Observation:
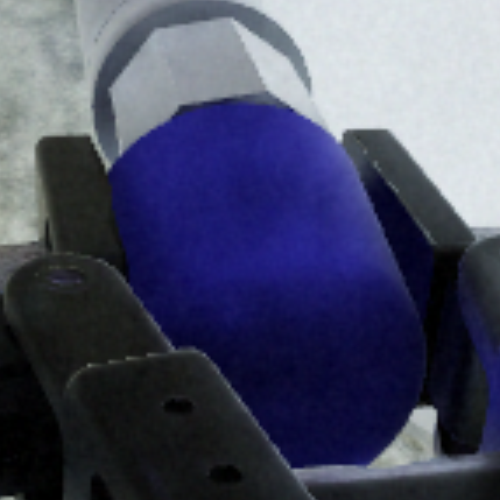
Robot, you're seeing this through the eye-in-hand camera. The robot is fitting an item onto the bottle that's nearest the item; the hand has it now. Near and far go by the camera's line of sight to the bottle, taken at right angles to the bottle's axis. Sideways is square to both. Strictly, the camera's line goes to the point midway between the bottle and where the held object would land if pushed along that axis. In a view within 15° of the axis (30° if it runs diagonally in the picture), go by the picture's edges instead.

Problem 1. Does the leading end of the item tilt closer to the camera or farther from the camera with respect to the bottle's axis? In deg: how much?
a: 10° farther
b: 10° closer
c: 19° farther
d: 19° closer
b

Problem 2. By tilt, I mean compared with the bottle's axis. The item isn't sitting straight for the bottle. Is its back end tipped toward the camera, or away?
Away
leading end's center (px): [227, 224]
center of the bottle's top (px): [236, 196]
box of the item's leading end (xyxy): [87, 103, 361, 331]
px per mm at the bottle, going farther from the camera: 6.7
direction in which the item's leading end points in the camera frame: [-0.01, -0.55, 0.84]
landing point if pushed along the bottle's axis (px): [218, 198]
